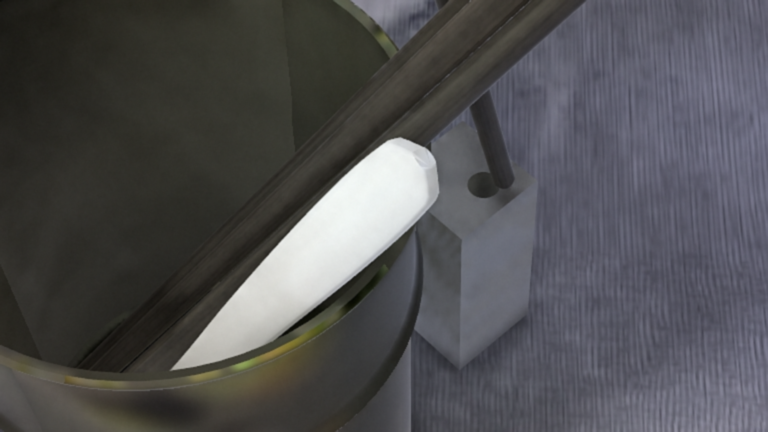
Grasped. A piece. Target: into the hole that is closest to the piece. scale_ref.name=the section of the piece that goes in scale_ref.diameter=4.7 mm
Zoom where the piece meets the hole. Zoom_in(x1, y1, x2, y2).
zoom_in(440, 100, 560, 220)
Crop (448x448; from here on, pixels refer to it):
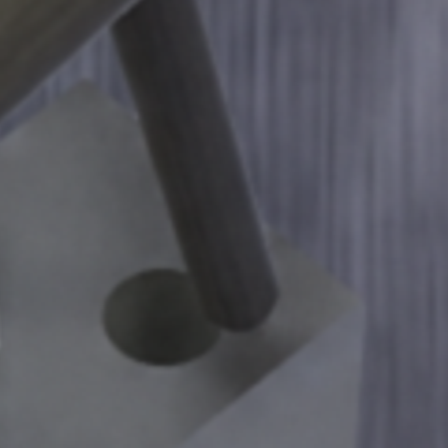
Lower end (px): [243, 309]
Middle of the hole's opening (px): [163, 317]
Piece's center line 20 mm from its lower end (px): [173, 79]
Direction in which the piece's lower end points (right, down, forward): [0.23, 0.56, 0.79]
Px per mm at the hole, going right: 19.0
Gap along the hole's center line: 1.0 mm
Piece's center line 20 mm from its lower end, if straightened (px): [255, 70]
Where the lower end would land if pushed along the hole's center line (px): [242, 321]

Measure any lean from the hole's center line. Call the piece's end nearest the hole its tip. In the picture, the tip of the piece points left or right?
right

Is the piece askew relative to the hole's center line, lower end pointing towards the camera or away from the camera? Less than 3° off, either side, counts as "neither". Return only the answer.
neither

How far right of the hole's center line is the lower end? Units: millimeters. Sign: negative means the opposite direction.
4.2

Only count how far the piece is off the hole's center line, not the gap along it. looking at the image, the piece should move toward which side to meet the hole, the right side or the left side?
the left side
